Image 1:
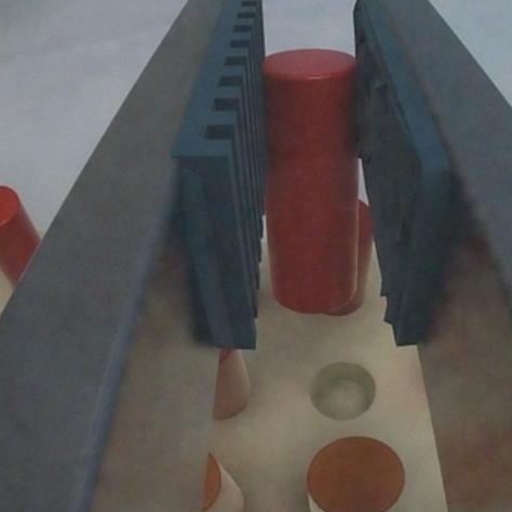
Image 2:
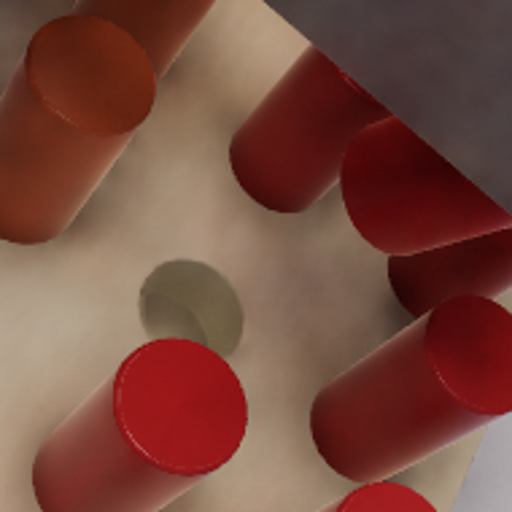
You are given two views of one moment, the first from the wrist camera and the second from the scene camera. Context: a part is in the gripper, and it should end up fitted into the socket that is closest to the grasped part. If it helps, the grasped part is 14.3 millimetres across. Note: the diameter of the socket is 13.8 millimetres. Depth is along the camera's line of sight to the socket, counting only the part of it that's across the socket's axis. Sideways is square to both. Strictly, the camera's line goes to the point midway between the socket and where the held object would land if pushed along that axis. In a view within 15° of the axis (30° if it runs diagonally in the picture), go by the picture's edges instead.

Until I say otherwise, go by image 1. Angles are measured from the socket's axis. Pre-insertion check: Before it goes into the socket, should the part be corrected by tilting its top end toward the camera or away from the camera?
Its top end should be tilted 18° toward the camera.

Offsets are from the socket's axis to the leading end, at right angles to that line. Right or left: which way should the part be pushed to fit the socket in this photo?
It should be pushed to the right.

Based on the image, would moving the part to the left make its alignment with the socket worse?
Yes

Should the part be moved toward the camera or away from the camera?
toward the camera

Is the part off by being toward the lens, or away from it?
Away from the lens, 6.3 mm.

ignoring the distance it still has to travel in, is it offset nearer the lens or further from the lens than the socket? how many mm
further from the lens, 6.3 mm
